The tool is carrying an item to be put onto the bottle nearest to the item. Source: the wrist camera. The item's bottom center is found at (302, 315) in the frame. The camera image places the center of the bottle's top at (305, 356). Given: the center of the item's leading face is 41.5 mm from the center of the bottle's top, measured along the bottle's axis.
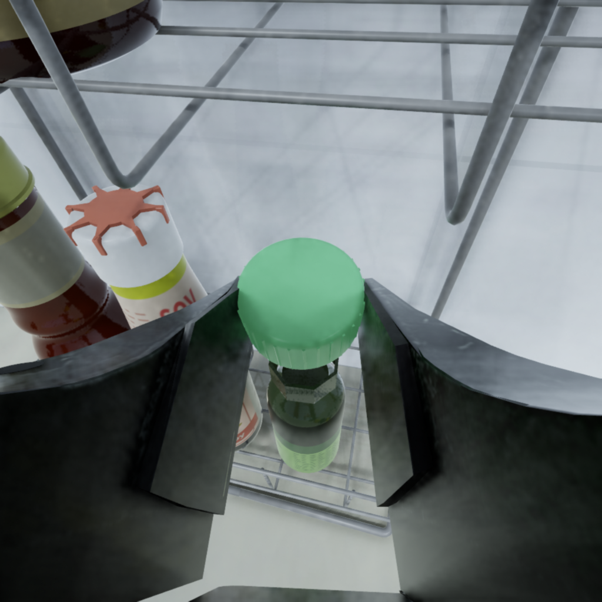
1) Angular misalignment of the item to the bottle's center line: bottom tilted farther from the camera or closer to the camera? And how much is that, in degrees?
farther, 9°
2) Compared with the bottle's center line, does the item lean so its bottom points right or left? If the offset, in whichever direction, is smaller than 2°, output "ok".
ok
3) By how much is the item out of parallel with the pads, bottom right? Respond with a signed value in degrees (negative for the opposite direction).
0
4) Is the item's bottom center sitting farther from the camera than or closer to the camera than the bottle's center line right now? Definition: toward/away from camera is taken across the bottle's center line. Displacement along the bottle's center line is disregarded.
closer
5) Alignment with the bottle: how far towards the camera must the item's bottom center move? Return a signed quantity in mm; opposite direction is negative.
-8
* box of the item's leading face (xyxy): [245, 267, 360, 370]
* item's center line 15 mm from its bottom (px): (300, 291)
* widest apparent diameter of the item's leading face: 115 px
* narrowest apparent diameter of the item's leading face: 102 px
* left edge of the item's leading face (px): (244, 318)
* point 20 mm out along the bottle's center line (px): (303, 330)
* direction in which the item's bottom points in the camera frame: [0.04, 0.48, 0.87]
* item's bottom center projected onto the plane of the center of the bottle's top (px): (305, 373)
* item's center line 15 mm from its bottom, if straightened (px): (300, 284)
